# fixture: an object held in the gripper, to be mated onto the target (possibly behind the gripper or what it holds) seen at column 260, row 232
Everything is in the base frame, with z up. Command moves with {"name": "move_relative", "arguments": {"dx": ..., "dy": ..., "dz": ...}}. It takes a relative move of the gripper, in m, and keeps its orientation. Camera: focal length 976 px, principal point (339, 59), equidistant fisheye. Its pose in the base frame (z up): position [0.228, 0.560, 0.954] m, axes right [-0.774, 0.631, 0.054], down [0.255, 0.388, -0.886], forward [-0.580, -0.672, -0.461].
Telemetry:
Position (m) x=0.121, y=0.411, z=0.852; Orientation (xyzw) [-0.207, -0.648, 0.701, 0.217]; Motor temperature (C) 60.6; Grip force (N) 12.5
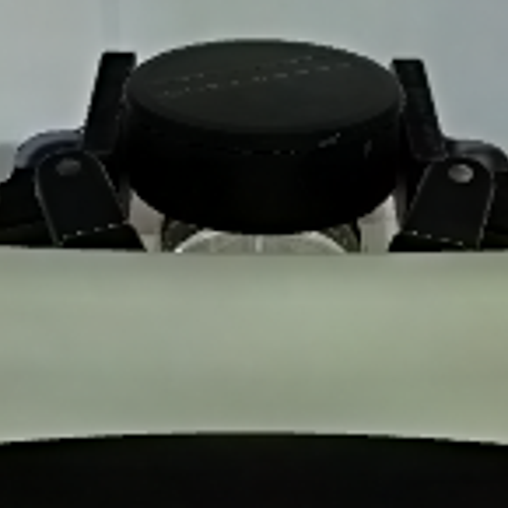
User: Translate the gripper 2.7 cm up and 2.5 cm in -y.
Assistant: {"name": "move_relative", "arguments": {"dx": 0.000, "dy": -0.025, "dz": 0.027}}
